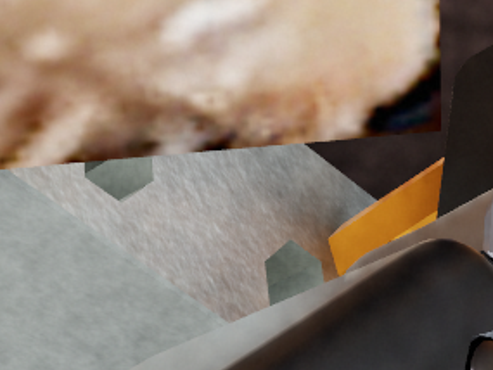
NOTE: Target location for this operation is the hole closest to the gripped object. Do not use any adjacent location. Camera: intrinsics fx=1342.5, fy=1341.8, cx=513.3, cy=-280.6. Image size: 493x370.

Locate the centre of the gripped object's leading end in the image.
(352, 258)
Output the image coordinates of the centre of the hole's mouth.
(296, 284)
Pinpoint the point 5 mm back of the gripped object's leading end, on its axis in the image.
(388, 235)
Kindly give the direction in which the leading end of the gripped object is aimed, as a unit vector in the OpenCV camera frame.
[-0.78, 0.58, 0.23]
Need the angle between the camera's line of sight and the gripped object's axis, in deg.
59°
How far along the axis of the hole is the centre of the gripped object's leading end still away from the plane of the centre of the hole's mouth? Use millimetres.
2.2 mm
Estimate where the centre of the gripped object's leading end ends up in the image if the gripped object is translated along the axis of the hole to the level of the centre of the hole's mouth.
(338, 265)
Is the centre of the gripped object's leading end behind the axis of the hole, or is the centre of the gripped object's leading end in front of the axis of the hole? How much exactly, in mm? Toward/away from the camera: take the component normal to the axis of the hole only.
Behind, 6.7 mm
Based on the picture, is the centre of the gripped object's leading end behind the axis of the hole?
Yes
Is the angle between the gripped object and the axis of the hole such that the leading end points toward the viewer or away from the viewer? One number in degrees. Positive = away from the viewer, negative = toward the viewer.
-12
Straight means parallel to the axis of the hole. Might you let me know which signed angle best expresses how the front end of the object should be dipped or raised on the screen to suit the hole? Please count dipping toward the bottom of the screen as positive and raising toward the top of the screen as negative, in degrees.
-7°
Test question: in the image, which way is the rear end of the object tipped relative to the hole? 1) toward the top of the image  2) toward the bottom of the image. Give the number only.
1
